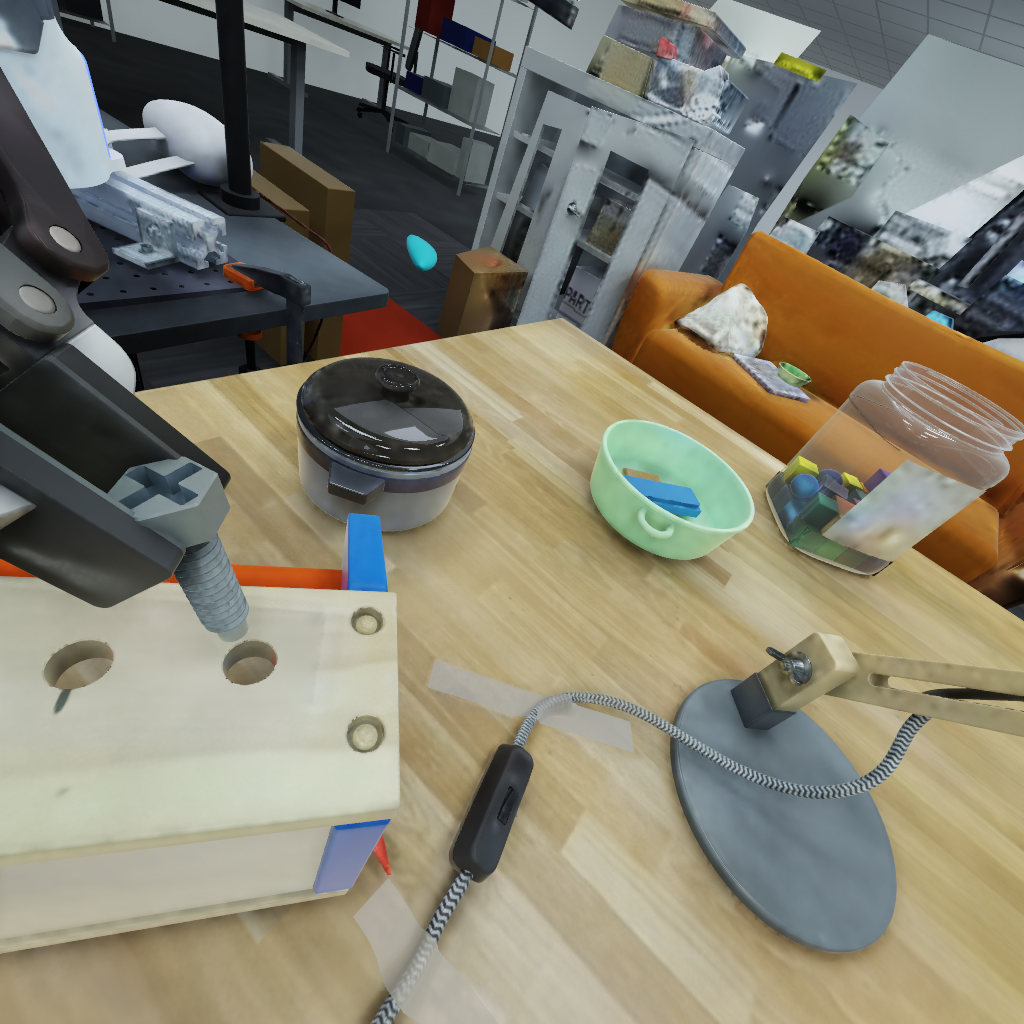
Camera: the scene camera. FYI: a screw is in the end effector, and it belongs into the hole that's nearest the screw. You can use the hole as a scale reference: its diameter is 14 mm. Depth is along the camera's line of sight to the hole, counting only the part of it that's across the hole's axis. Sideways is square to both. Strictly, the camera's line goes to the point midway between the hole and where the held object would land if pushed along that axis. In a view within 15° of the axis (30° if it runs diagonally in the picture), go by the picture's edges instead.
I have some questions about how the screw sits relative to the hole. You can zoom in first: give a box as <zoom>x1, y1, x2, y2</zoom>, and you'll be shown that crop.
<zoom>160, 510, 340, 690</zoom>
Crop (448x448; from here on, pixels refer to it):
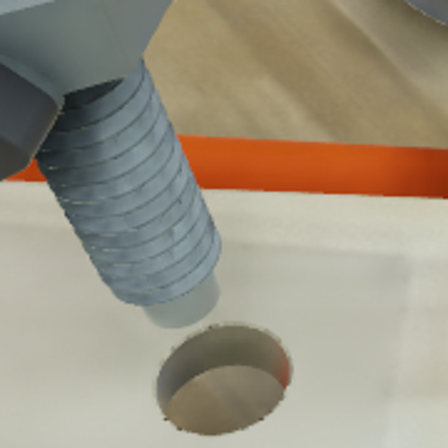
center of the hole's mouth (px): [224, 377]
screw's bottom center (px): [184, 301]
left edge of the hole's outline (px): [154, 390]
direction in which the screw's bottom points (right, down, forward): [-0.11, 0.73, 0.68]
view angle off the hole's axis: 28°

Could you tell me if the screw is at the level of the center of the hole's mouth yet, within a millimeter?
no
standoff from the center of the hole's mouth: 17 mm
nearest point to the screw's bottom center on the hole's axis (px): [219, 302]
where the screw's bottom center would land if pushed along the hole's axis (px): [191, 377]
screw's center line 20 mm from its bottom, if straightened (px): [174, 192]

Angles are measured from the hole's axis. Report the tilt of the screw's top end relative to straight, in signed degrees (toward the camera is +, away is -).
-5°

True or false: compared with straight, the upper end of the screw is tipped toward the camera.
False

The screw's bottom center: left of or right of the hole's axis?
left

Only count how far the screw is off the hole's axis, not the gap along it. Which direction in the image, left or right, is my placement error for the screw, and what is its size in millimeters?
Left, 3 mm

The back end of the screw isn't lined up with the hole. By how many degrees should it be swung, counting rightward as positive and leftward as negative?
+11°
